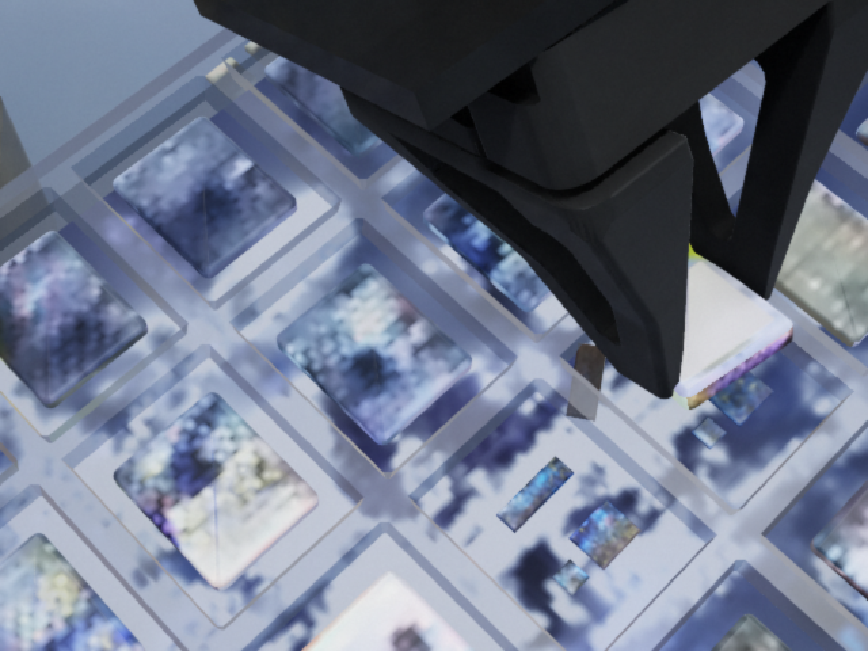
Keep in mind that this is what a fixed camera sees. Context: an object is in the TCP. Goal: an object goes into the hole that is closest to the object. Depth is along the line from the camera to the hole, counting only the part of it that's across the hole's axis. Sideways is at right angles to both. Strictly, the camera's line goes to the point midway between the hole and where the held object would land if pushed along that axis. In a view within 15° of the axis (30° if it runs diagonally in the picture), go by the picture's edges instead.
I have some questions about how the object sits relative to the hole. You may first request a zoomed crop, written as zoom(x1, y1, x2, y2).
zoom(368, 50, 868, 550)
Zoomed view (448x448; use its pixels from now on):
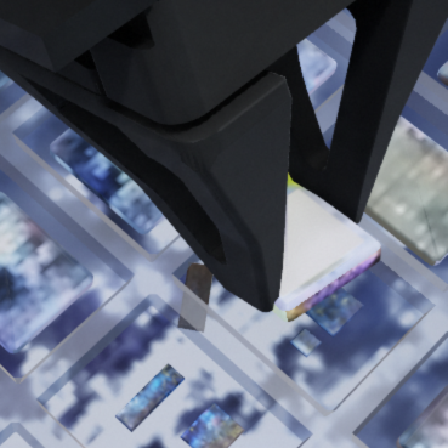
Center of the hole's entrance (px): (302, 289)
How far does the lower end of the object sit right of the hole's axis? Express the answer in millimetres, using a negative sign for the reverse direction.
-6.3
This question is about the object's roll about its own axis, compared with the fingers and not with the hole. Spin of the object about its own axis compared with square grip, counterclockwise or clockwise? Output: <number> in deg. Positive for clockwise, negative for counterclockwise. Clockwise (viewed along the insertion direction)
6.6
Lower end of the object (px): (288, 251)
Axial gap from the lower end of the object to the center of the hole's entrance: 8.6 mm
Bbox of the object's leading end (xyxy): [197, 182, 385, 327]
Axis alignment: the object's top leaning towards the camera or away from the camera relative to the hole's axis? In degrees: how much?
7.1° away
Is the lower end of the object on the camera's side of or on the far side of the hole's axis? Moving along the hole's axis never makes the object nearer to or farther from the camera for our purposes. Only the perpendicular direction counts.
Far side
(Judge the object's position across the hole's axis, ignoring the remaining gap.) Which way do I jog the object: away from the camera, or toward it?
toward
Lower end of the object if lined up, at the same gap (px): (310, 272)
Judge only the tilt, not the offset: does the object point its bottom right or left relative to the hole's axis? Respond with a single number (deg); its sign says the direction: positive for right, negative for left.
20.8
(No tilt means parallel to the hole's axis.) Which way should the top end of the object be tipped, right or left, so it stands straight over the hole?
It should be tipped right.
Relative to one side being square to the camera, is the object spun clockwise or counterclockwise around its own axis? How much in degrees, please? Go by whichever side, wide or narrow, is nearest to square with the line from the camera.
31.2° counterclockwise
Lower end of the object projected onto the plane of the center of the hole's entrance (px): (281, 268)
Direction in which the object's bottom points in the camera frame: [0.25, 0.65, 0.71]
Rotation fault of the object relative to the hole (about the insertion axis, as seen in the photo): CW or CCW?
CW
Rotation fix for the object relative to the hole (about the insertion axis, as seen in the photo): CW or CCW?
CCW
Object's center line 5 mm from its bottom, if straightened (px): (292, 240)
